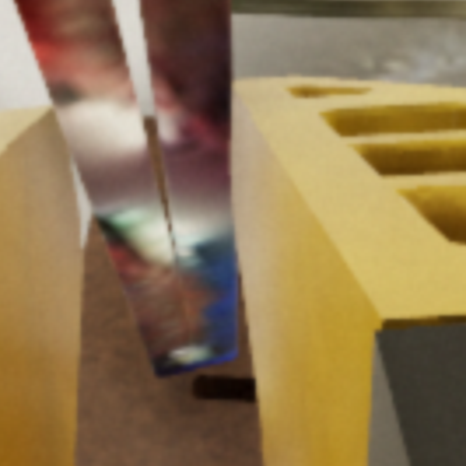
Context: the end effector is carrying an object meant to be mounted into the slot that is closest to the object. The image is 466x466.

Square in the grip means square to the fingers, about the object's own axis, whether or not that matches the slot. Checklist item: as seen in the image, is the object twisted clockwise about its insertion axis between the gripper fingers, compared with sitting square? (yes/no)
No
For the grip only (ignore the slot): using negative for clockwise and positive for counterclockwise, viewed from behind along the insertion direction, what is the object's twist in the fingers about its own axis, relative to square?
10°
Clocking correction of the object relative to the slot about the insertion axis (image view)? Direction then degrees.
CW 19 deg
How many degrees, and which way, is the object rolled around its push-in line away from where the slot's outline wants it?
19° counterclockwise.
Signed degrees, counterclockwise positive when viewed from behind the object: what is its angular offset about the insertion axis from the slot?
+19
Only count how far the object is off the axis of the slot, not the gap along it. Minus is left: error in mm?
-6 mm
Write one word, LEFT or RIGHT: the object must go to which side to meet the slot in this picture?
RIGHT
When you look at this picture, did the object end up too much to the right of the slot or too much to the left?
left
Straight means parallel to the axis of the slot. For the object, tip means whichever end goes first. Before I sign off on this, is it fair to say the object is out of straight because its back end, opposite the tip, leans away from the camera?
No
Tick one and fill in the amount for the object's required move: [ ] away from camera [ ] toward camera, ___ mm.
Toward camera, 2 mm
